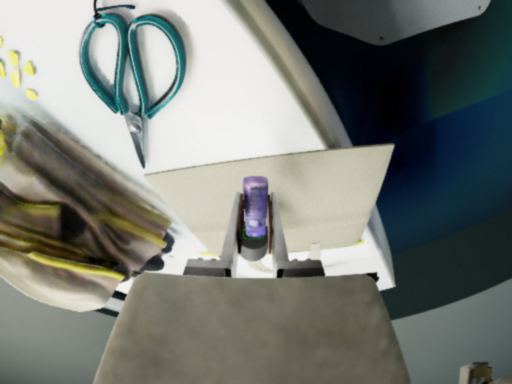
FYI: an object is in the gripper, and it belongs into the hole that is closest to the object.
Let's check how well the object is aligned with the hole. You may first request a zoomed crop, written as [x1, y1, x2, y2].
[210, 180, 310, 280]
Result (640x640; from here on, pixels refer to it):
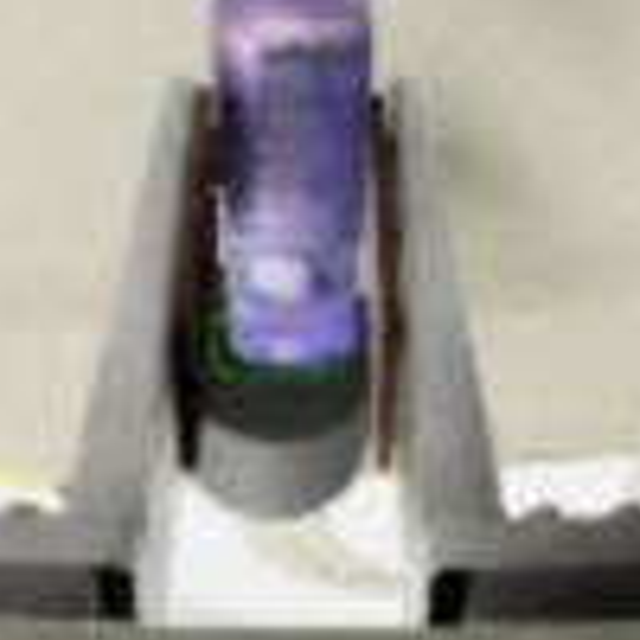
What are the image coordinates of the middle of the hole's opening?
[276, 344]
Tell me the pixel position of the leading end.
[294, 343]
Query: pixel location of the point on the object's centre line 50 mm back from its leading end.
[292, 163]
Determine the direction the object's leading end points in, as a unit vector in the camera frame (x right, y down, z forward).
[0.01, 0.65, 0.76]
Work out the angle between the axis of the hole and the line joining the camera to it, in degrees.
26°
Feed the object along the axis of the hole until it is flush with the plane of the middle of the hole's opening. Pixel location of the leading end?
[290, 406]
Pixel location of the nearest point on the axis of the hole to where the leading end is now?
[278, 277]
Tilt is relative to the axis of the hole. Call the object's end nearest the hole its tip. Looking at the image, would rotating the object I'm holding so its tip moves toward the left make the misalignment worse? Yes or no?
No
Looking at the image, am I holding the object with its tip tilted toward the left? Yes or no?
No
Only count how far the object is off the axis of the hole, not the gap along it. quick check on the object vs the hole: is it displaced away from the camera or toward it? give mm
toward the camera, 12.5 mm
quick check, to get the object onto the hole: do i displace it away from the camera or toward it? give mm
away from the camera, 12.5 mm
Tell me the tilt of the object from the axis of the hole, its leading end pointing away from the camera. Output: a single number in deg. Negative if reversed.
-4
